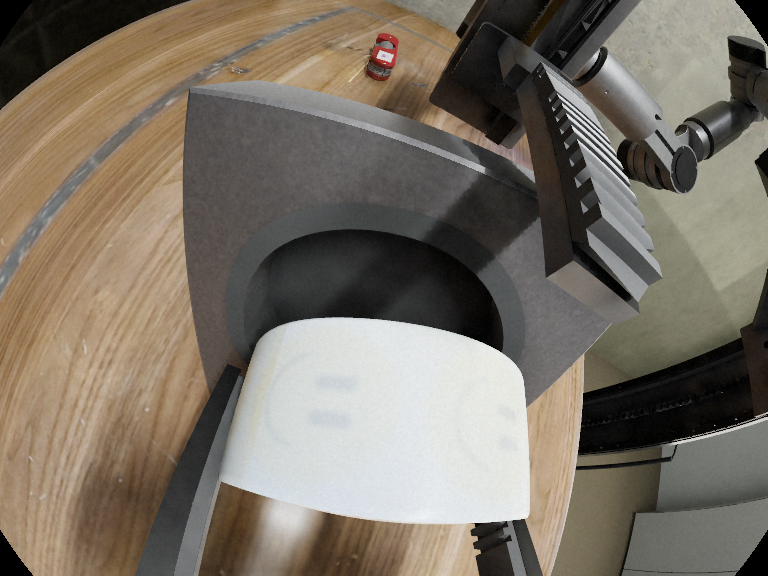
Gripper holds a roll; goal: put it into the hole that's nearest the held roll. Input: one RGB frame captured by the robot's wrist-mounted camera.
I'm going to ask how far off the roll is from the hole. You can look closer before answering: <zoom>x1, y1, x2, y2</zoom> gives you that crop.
<zoom>110, 106, 580, 576</zoom>
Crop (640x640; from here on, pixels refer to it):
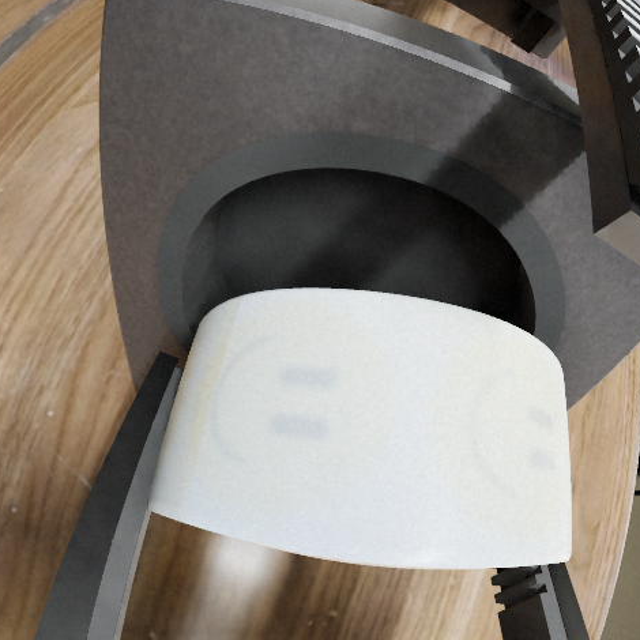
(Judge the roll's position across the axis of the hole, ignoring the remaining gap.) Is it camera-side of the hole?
No.
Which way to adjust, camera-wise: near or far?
Near.
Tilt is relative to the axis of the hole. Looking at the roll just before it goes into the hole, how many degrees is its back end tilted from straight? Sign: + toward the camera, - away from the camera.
-15°
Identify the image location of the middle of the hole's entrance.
(346, 335)
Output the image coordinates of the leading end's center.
(372, 388)
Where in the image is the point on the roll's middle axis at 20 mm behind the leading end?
(357, 496)
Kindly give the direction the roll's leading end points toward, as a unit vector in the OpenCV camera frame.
[0.13, -0.77, 0.62]
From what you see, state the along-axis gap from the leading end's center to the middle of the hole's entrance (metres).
0.0072
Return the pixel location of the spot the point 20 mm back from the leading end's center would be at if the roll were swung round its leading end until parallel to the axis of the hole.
(357, 490)
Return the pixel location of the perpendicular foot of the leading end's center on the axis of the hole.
(340, 365)
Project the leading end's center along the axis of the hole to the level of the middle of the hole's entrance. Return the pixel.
(376, 357)
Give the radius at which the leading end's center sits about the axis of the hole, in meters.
0.0081
